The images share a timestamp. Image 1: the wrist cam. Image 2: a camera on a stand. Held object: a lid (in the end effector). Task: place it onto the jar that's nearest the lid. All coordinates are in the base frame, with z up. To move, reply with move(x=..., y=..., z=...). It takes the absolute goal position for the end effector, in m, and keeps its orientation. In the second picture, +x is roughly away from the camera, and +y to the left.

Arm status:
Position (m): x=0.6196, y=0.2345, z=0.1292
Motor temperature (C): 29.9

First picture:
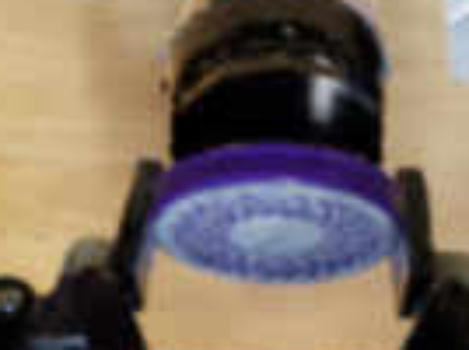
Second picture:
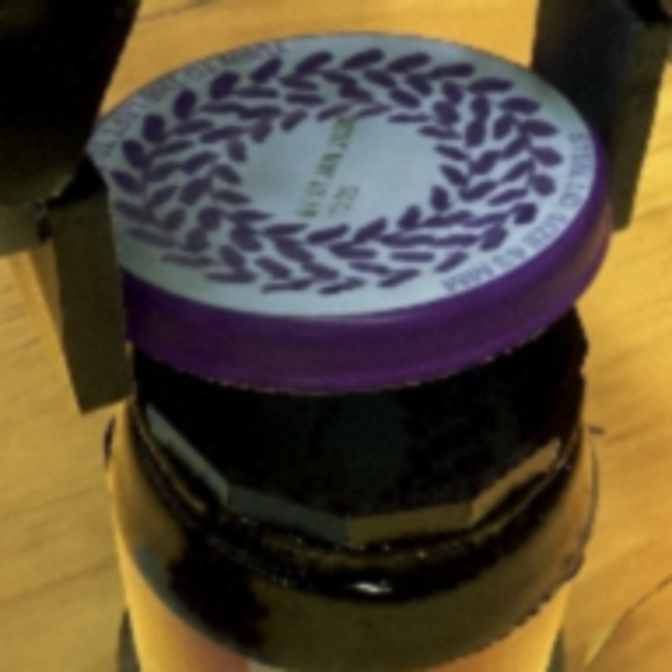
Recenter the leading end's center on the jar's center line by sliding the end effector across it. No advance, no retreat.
move(x=0.6156, y=0.2319, z=0.1292)
